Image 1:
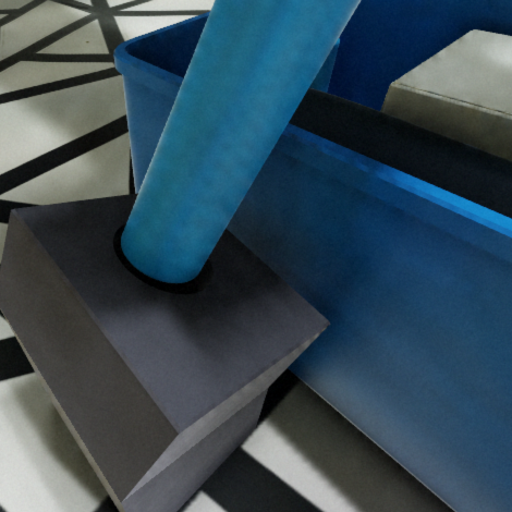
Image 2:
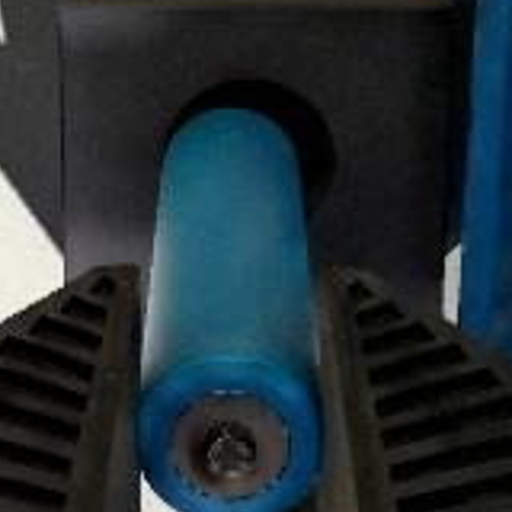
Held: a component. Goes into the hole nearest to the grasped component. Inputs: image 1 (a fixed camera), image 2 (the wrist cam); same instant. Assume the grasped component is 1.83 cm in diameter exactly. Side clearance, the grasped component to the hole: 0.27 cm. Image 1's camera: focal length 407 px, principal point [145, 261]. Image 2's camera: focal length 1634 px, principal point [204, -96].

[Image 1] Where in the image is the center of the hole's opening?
[164, 254]
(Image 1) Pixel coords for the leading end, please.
[160, 254]
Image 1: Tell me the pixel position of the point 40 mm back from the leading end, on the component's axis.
[252, 66]
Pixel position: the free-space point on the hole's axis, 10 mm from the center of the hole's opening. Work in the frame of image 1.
[182, 219]
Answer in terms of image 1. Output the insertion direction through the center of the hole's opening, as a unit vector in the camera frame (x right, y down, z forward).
[-0.35, 0.72, 0.60]
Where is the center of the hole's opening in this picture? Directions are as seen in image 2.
[248, 162]
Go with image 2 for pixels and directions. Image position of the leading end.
[230, 169]
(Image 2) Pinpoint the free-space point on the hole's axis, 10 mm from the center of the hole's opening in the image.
[250, 192]
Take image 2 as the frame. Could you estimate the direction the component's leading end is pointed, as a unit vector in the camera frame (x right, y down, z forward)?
[0.02, -0.24, 0.97]
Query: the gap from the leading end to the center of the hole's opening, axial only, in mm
1.3 mm
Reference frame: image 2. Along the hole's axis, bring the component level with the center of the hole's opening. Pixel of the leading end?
[230, 166]
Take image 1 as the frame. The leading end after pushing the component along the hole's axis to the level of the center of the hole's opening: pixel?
[158, 258]
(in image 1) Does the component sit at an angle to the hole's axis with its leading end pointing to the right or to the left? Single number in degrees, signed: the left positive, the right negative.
0
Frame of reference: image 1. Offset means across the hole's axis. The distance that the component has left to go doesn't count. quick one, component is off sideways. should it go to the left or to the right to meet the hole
to the right
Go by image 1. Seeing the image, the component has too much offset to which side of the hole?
The left
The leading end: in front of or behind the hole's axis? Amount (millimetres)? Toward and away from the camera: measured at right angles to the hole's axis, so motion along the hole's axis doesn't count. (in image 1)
In front, 2.4 mm
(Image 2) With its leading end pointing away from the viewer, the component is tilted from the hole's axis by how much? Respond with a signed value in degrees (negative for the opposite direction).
0
